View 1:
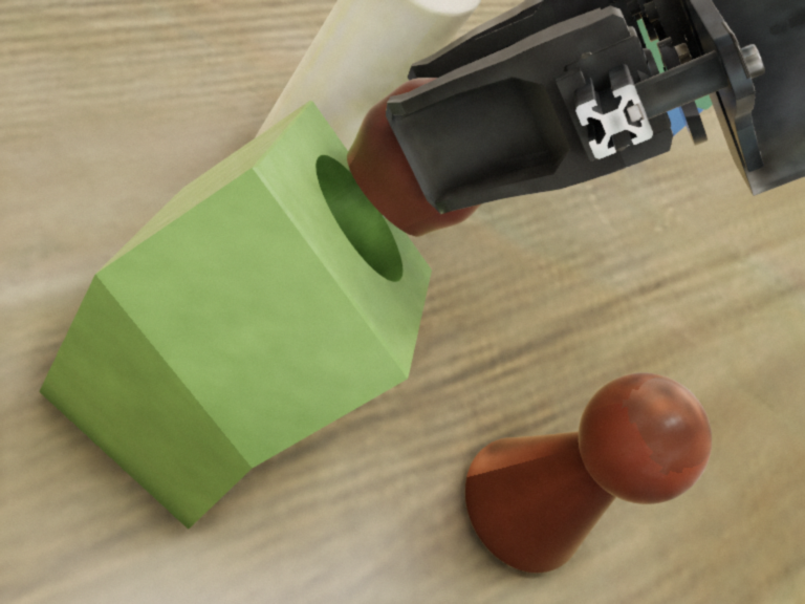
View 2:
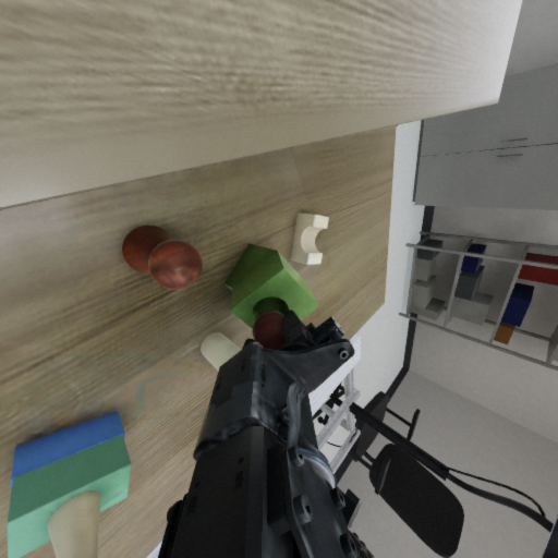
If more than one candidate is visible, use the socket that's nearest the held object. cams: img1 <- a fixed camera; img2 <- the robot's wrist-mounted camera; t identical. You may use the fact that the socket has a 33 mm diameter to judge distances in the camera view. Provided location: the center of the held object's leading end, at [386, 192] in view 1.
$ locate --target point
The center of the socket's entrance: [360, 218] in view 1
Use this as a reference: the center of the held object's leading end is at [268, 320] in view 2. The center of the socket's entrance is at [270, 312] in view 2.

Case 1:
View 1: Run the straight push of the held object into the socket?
Not yet. Tilt the held object's tail end 8.2° toward the bottom of the picture and 3.9° to the far side, pivoting on its leading end. Move the held object 1.7 mm toward the bottom of the picture and 3.6 mm to the near side. Then guide it straight in.

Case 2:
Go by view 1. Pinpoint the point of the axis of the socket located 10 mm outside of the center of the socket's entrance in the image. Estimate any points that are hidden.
[397, 194]

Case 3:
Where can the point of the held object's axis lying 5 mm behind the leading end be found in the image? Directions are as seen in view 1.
[402, 178]

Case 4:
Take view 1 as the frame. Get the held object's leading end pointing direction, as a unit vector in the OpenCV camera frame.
[-0.72, 0.59, 0.37]

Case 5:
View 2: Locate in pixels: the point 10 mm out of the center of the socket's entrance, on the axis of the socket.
[271, 319]

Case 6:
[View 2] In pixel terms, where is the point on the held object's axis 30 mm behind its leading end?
[277, 347]

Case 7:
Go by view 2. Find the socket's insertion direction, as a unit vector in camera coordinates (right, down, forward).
[-0.13, -0.46, 0.88]

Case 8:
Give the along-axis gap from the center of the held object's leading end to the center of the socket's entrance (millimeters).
7.3 mm

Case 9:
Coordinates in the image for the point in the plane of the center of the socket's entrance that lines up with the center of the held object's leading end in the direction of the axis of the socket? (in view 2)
[268, 315]

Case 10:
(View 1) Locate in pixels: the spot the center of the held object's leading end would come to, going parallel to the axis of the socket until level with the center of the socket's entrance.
[360, 209]

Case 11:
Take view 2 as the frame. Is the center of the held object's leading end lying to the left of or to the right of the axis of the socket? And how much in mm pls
left, 2.7 mm

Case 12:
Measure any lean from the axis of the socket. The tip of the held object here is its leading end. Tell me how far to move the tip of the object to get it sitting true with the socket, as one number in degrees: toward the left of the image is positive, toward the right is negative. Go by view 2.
-6.8°
